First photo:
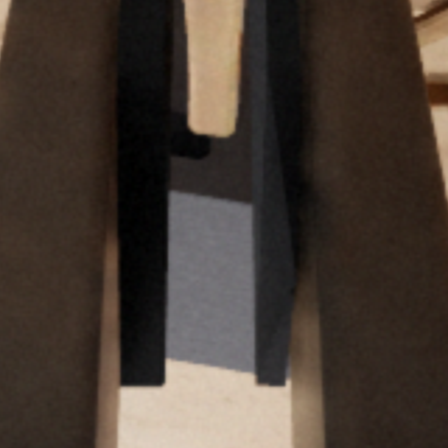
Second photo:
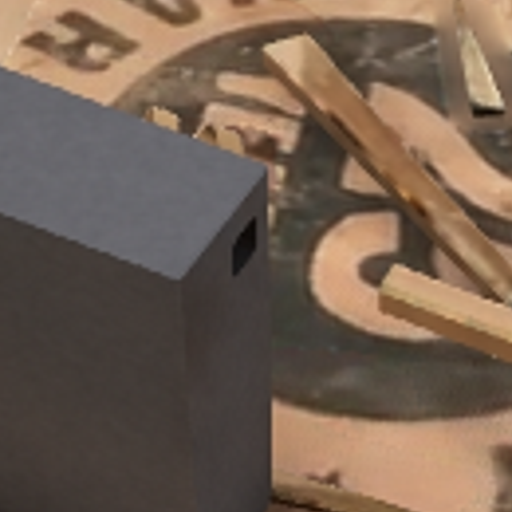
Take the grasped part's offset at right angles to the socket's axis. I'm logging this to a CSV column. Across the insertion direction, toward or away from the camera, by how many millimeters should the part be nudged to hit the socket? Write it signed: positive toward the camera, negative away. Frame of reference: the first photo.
-7.6
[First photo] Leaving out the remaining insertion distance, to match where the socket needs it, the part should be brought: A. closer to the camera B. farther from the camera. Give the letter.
B
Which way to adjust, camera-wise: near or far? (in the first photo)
Far.
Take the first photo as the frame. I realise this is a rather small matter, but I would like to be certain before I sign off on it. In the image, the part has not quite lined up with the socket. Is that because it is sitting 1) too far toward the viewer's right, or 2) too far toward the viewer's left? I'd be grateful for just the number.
1
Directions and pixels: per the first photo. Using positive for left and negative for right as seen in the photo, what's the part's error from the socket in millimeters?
-3.3 mm
